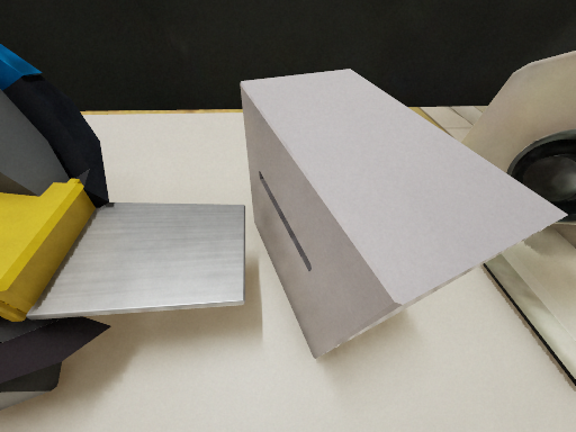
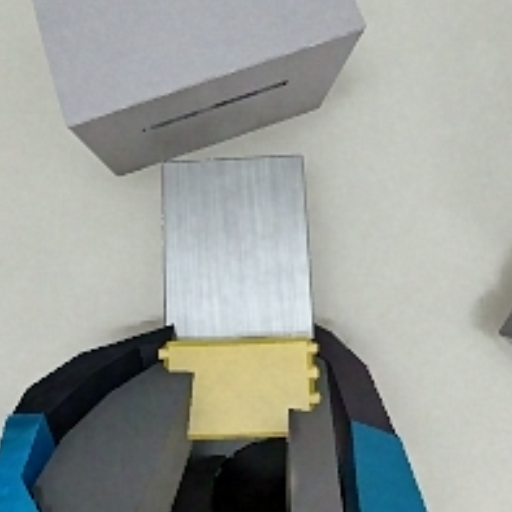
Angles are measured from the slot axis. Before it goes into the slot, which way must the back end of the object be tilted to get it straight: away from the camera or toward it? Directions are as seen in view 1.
The back end must be tilted 5° toward the camera.
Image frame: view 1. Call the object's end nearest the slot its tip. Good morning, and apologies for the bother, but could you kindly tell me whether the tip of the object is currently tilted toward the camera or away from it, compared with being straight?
Toward
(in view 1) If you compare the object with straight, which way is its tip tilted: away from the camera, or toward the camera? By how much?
Toward the camera, 5 degrees
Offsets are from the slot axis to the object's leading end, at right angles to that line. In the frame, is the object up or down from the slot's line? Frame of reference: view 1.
It's down from the line in the frame.
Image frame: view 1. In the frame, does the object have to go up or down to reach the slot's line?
It has to go up in the frame.
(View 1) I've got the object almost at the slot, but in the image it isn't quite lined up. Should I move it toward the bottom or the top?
top
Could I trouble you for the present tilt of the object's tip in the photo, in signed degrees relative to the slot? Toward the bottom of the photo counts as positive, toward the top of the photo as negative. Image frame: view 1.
+18°
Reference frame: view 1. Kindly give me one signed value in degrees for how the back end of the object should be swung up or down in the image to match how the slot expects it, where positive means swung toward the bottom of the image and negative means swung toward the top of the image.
+18°
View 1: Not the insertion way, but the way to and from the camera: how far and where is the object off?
10.4 mm too far from the camera
